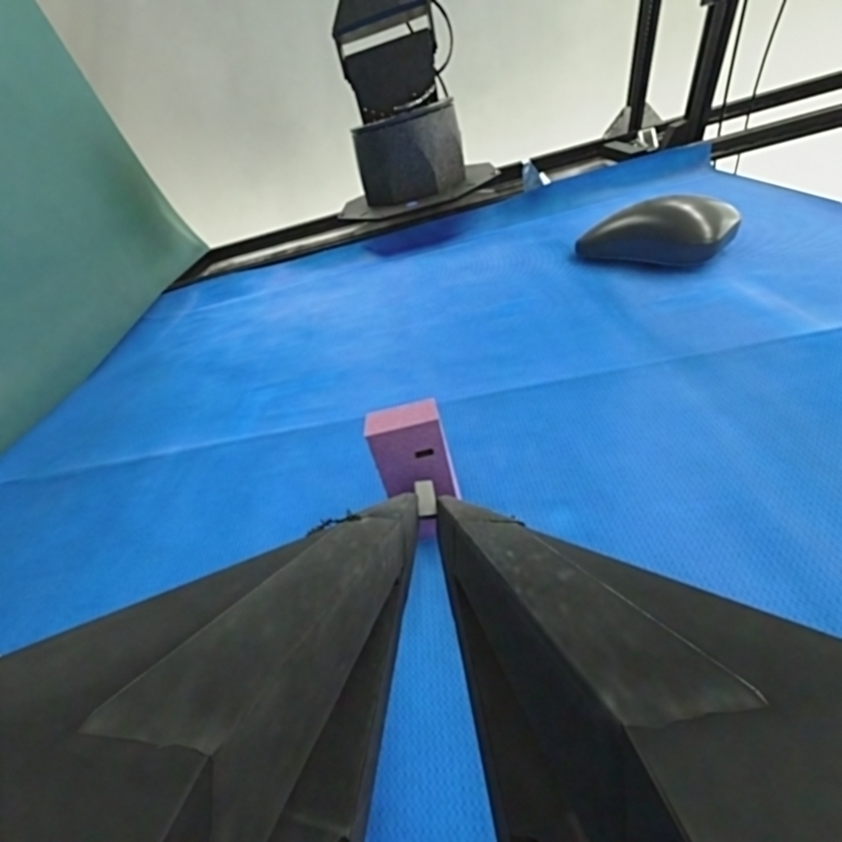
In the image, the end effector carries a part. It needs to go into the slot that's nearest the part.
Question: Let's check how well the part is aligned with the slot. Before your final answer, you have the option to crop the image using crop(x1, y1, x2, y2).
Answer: crop(360, 430, 460, 530)
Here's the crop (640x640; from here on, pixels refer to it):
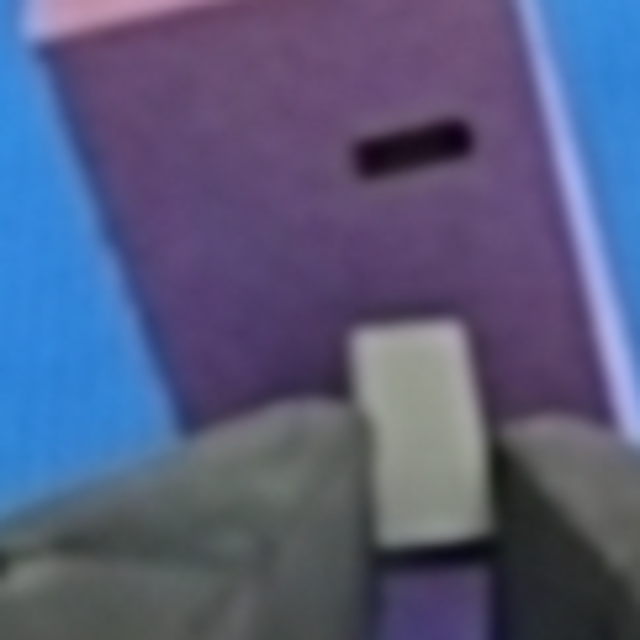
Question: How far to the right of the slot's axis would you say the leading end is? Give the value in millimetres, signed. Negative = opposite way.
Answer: -1.5
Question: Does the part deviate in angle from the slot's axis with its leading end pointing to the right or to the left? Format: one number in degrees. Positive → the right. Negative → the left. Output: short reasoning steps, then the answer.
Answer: Leading end at (404, 341)
10 mm back along its center line: (429, 500)
If it were straight, that would be at (425, 501)
The difference has a component of 3.8 px to the right
At about 24.83 px/mm, that's 3.8 / 24.83 = 0.2 mm
Its back end leans asin(0.2 / 10) = 1° that way, so its leading end points to the left
Answer: -1
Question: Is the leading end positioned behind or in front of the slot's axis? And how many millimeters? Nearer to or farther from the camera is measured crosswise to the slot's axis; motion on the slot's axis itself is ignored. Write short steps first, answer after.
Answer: Leading end at (404, 341), slot at (411, 149)
Gap along the axis ≈ 8.2 mm
Pushed straight in, it lands at (389, 230)
Its miss has a component of 77.0 px away from the viewer
Scale that way ≈ 17.17 px/mm
Offset = 77.0 / 17.17 = 4.5 mm
Answer: 4.5 mm behind
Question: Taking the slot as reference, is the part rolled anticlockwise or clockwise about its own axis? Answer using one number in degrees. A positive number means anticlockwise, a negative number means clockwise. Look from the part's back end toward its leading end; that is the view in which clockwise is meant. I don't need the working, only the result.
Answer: -11
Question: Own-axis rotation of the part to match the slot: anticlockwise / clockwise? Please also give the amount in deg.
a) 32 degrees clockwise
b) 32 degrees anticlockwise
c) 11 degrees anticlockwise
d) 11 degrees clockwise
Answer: c
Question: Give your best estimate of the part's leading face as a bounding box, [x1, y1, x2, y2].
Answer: [348, 323, 460, 359]
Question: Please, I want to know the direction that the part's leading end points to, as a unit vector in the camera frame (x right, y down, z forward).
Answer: [-0.09, -0.49, 0.87]
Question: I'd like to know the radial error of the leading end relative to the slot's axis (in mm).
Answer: 4.7
